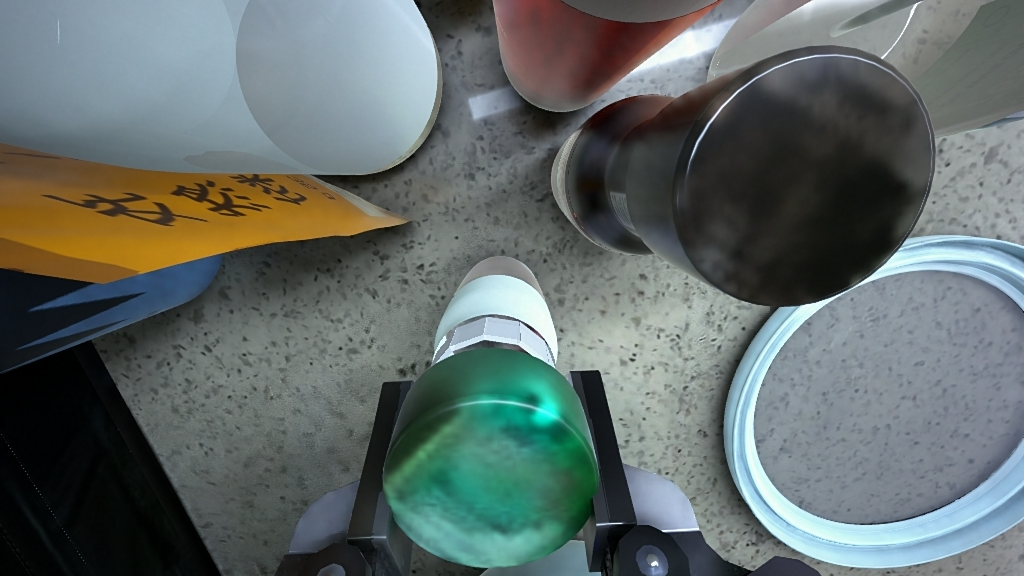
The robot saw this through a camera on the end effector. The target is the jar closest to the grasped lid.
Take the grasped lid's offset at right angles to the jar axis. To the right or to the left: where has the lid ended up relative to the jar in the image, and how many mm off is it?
To the right, 1 mm
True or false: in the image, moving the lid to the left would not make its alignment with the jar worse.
True
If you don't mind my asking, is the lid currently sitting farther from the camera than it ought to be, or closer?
closer
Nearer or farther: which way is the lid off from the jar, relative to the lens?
Nearer
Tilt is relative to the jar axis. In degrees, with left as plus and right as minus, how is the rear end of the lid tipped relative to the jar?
-2°
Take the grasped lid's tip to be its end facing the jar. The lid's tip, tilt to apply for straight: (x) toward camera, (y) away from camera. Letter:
y
